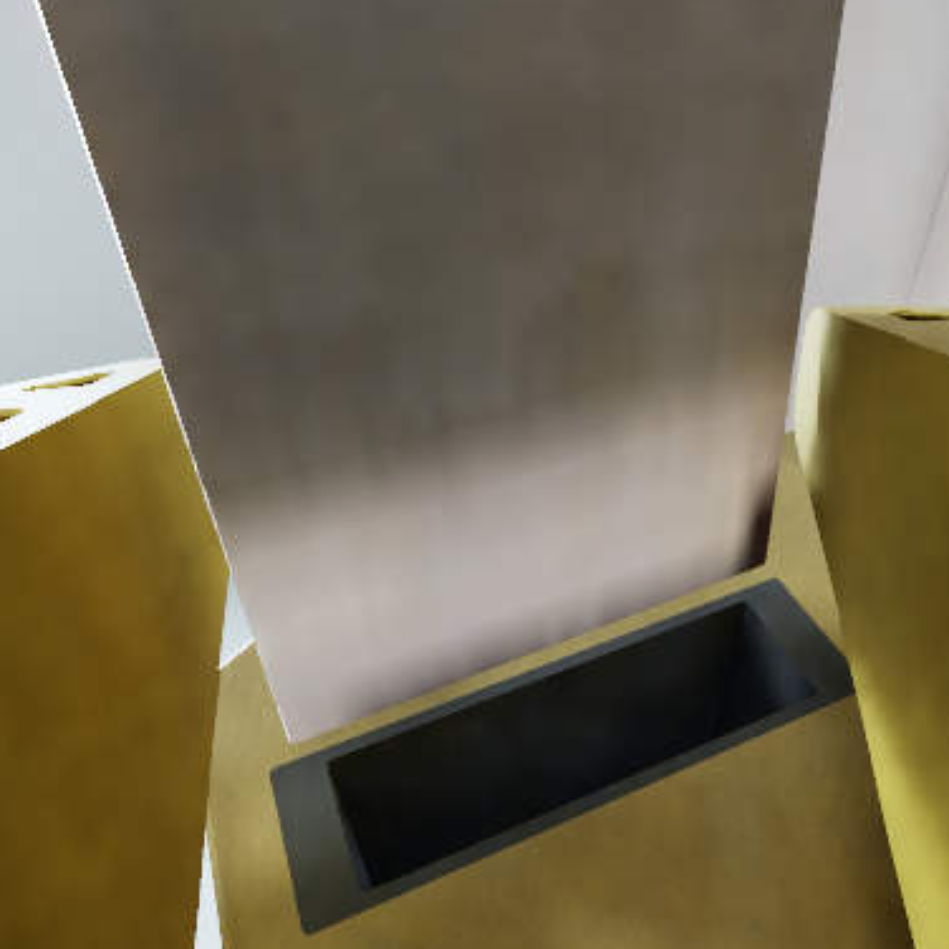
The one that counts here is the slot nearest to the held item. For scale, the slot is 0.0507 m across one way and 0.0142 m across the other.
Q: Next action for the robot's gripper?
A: Tilt the held item's back end 6° closer to the camera, pivoting on its leading end. Shift the held item 5.4 mm right and 6.3 mm closer to the camera. Then push it straight in.
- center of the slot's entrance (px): (579,727)
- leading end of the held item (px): (524,604)
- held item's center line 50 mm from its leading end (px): (482,71)
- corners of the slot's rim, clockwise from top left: (325,762), (745,599), (819,693), (360,894)
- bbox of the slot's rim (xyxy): [325, 599, 819, 894]
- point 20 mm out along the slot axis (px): (581,606)
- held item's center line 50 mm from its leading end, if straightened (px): (498,94)
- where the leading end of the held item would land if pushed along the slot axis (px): (528,676)
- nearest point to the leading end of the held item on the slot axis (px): (580,656)
